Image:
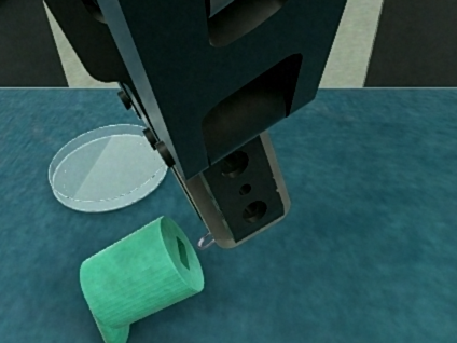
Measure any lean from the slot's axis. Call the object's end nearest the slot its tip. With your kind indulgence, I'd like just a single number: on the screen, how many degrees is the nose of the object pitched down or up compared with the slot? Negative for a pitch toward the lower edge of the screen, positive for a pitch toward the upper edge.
-12°
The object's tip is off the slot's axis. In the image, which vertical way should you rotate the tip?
Up
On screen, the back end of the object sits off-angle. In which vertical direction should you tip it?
Down
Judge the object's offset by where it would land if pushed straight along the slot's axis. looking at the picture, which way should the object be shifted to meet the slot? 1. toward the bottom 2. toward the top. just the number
2
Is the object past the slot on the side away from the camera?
No
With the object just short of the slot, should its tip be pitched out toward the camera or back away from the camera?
Back away from the camera
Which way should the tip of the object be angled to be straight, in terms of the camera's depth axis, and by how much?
Away from the camera, 7°
